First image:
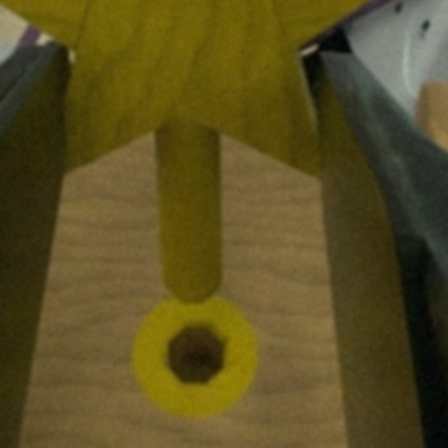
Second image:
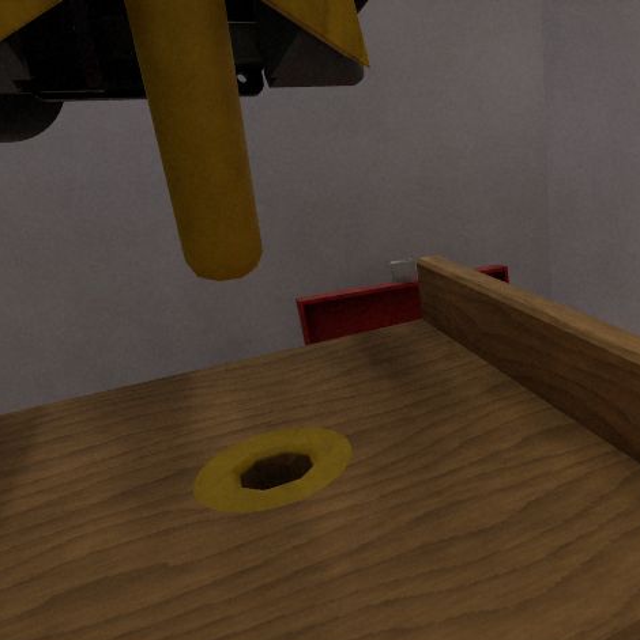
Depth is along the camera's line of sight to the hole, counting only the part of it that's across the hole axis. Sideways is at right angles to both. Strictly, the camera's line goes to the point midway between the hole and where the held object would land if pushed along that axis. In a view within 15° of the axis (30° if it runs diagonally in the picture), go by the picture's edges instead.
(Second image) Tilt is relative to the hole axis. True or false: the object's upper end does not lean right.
false
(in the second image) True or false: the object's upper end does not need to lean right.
true
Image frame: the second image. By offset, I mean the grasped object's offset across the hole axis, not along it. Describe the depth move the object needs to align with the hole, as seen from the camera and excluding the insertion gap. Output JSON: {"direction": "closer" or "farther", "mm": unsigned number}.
{"direction": "closer", "mm": 2.6}
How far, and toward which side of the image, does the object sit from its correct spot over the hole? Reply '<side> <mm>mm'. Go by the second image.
left 0.6mm
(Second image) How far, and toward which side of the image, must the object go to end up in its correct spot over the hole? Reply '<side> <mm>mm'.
right 0.6mm
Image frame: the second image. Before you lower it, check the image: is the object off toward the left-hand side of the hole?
Yes
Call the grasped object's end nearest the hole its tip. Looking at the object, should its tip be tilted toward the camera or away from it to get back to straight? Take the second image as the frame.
toward
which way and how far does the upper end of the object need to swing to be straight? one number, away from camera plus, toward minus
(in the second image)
+15°
